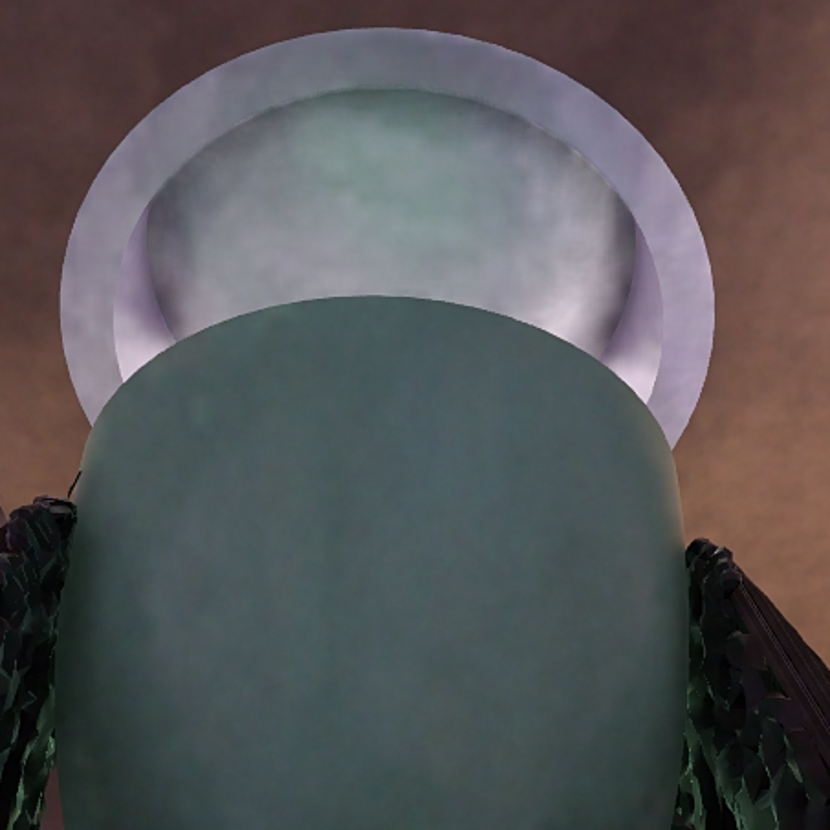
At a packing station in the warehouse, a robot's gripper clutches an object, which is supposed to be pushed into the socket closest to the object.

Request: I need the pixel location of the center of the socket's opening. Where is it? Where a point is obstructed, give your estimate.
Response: [391, 349]
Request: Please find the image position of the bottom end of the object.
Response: [382, 518]
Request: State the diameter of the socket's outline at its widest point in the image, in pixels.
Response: 550 px
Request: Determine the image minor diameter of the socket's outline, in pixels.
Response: 467 px
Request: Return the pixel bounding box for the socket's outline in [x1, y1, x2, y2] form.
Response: [114, 86, 662, 555]
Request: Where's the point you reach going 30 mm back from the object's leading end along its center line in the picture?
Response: [372, 791]
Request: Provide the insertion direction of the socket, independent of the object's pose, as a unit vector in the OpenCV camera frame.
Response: [-0.04, -0.56, 0.83]
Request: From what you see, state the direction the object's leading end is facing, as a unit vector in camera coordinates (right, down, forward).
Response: [-0.02, -0.70, 0.71]
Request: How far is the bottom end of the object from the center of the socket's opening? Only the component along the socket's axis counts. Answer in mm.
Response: 27.1 mm
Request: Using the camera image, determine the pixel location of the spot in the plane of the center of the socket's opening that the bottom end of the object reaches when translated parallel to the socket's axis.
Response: [386, 375]
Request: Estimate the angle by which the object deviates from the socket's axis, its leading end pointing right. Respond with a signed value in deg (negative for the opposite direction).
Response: 0
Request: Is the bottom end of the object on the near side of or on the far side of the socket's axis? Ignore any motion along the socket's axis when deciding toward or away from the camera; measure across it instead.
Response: far side
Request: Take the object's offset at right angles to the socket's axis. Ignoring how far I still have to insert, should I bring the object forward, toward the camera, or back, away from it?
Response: I should bring it forward.
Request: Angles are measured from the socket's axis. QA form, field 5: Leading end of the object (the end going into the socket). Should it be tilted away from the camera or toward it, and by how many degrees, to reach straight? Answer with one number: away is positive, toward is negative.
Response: 11°
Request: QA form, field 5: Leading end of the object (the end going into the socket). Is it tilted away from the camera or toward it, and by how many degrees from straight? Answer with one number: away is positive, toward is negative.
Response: -11°
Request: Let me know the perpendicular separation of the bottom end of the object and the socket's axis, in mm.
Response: 3.7 mm
